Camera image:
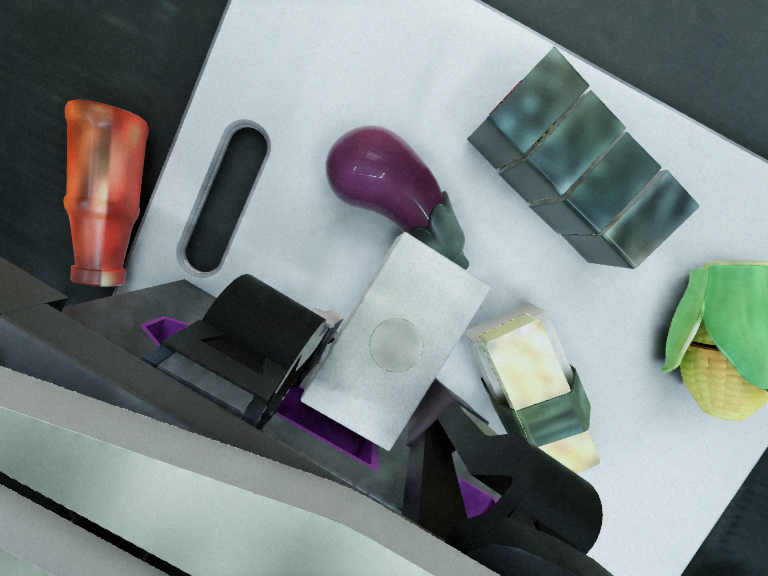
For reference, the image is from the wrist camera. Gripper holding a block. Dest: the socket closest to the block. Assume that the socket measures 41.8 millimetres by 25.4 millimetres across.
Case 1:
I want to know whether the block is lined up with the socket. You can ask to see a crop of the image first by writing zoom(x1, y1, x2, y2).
zoom(180, 206, 550, 576)
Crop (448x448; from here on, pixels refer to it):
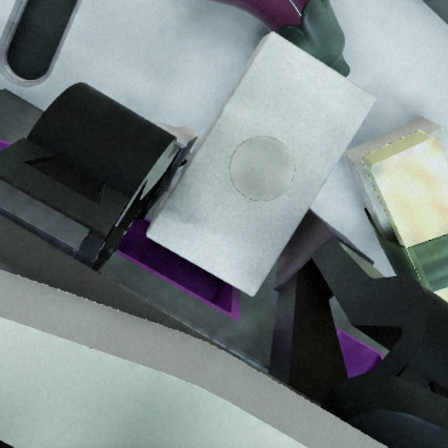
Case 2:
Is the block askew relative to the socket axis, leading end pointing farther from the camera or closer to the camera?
closer
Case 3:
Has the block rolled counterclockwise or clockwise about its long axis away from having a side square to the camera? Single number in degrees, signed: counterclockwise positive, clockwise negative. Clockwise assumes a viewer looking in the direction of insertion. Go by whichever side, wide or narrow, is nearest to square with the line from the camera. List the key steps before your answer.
Across its leading end, its midline runs from (149, 224) to (250, 282)
Square to the camera, that would run from (151, 220) to (250, 286)
So it's rolled about 11° counterclockwise
=> 11
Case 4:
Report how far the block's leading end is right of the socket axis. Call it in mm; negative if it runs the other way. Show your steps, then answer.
Leading end at (200, 253), socket at (177, 258)
Gap along the axis ≈ 5.8 mm
Pushed straight in, it lands at (191, 267)
Its miss has a component of 16.4 px right
Scale that way ≈ 3.08 px/mm
Offset = 16.4 / 3.08 = 5.3 mm
=> 5.3
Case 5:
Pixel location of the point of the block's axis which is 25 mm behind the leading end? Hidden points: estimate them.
(241, 188)
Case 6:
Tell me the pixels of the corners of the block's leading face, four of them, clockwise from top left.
(153, 213), (248, 267), (253, 299), (143, 236)
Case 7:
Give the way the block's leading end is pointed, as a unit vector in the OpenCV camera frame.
[-0.53, 0.85, 0.01]
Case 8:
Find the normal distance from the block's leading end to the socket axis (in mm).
5.3
